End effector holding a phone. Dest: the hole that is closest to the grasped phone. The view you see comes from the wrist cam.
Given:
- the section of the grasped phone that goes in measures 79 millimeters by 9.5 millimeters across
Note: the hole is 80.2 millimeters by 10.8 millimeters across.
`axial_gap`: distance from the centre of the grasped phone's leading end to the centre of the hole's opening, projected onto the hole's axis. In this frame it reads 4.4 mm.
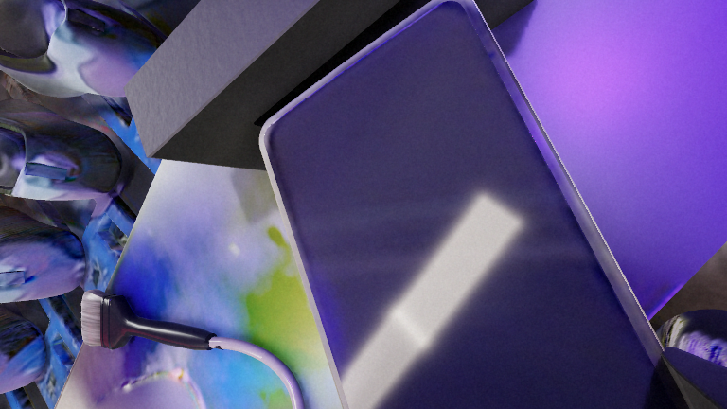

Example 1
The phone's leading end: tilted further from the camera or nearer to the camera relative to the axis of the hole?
Further
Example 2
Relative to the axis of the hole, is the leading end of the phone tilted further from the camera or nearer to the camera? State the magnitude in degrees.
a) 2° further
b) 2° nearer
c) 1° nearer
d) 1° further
a
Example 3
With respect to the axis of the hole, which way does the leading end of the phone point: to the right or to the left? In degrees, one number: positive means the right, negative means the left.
4
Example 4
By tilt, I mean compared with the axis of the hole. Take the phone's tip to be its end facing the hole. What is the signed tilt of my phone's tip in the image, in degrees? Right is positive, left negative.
4°
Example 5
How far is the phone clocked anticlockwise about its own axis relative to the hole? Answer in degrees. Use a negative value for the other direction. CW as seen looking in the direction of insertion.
0
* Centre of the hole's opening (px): (346, 58)
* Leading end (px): (349, 67)
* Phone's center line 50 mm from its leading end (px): (408, 213)
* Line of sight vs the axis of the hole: 57°
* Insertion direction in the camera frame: [-0.41, -0.89, 0.21]
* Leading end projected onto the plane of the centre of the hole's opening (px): (343, 56)
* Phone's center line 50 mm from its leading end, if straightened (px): (420, 209)
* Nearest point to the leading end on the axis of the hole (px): (352, 69)
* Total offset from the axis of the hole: 1.7 mm
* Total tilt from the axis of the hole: 5°
